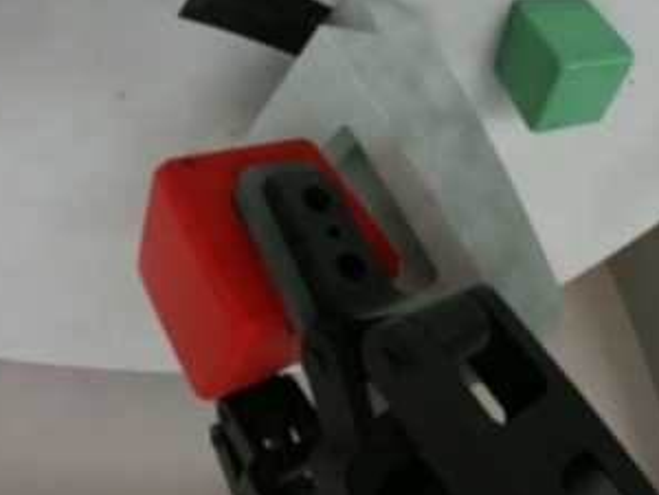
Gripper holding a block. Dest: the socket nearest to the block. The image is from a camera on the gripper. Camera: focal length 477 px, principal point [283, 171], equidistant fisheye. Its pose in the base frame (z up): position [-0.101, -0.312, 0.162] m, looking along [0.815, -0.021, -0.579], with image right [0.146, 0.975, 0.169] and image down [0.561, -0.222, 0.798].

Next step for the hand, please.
Tilt the block's tail end 2° toward the top of the picture and 5° to the near side, pivoting on its leading end. Twist it 8° clockwise, as seen from its tail end. Then push it straight in.

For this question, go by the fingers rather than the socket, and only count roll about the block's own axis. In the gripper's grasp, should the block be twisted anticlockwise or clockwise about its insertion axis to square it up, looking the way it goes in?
Clockwise

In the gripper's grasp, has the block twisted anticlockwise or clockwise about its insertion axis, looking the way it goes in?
Anticlockwise

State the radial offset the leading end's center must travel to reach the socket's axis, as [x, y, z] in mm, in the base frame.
[0.4, -0.3, 0.0]

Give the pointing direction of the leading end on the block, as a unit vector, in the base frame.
[0.49, 0.81, -0.32]

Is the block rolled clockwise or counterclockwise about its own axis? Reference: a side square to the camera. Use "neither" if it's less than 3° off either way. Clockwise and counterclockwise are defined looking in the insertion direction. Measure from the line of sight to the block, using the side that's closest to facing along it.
Counterclockwise
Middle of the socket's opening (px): [339, 243]
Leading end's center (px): [323, 247]
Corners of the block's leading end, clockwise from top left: [311, 133], [411, 266], [333, 347], [262, 233]
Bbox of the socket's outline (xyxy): [265, 121, 441, 347]
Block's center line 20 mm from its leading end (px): [267, 265]
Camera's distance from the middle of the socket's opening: 14.7 cm
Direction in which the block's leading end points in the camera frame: [0.81, -0.16, 0.57]
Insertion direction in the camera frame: [0.77, -0.10, 0.63]
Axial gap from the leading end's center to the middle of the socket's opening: 7.0 mm
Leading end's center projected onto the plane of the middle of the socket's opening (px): [340, 242]
